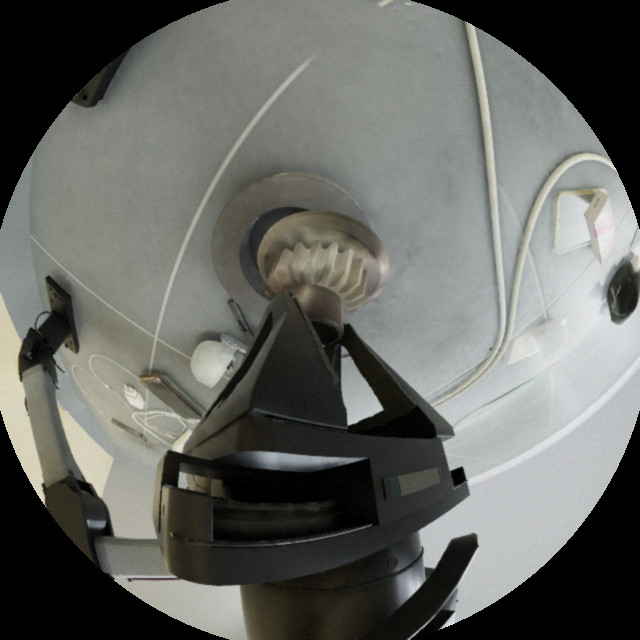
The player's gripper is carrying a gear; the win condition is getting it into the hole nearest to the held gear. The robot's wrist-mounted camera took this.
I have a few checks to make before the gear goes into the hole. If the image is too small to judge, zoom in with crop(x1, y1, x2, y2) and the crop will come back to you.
crop(190, 130, 460, 400)
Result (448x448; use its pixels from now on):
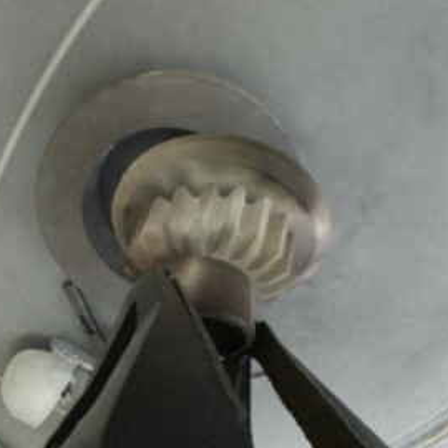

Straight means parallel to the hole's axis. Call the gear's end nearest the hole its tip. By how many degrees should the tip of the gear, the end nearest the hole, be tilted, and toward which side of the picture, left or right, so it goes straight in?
3° to the left

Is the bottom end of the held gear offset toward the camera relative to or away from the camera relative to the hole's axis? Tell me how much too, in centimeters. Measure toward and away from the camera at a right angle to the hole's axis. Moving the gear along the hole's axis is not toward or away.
Toward, 1.67 cm

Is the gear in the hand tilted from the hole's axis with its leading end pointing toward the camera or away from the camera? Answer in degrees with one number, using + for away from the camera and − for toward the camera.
-21

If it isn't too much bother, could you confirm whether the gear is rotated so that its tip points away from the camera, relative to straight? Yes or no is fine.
No

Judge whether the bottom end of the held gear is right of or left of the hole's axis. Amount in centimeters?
Right, 2.23 cm
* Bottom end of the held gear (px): [220, 226]
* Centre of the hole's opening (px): [166, 217]
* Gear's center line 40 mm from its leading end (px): [202, 321]
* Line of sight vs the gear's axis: 46 degrees
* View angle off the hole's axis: 26 degrees
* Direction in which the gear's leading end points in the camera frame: [0.14, -0.85, 0.50]
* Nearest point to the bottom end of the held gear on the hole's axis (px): [154, 254]
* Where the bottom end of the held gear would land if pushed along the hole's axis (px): [221, 193]
